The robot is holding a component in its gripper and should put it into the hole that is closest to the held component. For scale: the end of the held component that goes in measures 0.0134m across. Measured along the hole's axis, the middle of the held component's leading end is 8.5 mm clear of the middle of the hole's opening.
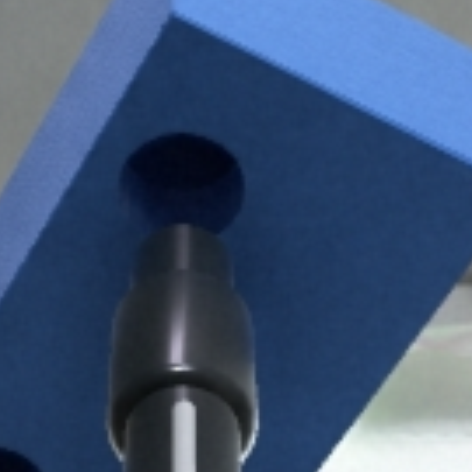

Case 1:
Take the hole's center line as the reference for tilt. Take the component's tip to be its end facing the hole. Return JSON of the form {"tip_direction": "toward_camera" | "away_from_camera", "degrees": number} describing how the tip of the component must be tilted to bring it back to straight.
{"tip_direction": "toward_camera", "degrees": 2}
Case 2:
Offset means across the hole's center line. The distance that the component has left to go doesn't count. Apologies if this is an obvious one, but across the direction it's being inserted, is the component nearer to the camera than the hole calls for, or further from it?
further
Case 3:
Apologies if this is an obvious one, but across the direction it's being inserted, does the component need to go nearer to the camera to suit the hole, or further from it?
nearer
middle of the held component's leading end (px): [182, 264]
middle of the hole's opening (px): [181, 189]
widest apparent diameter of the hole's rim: 127 px
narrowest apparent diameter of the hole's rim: 110 px
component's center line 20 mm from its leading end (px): [182, 343]
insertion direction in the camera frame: [0.00, -0.59, 0.81]
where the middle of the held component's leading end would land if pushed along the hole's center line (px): [182, 230]
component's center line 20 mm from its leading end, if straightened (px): [182, 348]
